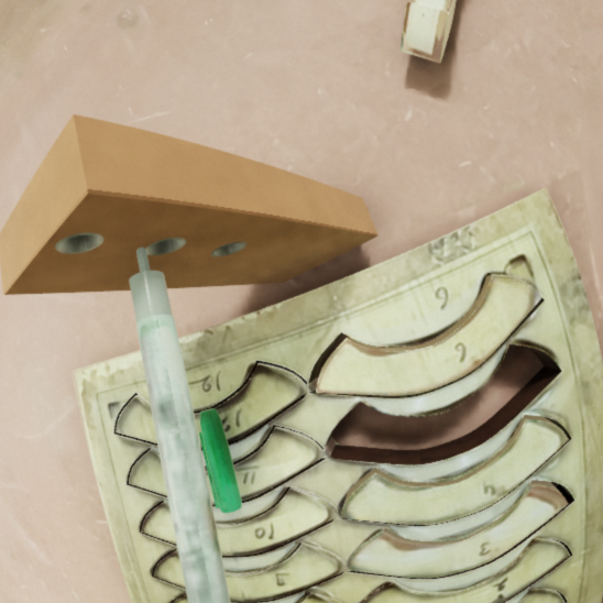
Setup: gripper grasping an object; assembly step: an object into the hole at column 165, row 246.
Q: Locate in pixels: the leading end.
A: (140, 247)
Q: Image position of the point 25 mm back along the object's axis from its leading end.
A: (162, 363)
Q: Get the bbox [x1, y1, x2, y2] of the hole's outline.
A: [148, 239, 182, 253]
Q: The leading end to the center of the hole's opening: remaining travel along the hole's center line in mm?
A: 2 mm
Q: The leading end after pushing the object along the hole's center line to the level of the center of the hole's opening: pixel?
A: (138, 239)
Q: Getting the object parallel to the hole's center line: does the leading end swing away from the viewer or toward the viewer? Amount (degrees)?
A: 8° toward
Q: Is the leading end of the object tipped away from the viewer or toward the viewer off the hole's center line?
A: away
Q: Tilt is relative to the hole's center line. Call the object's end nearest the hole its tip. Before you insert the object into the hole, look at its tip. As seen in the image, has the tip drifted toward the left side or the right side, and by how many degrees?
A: The right side, 2 degrees
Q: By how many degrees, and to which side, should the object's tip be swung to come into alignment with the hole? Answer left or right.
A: 2 degrees, left
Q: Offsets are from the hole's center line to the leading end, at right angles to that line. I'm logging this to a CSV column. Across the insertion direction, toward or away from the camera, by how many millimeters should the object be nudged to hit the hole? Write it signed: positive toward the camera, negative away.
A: -9
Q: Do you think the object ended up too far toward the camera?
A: Yes
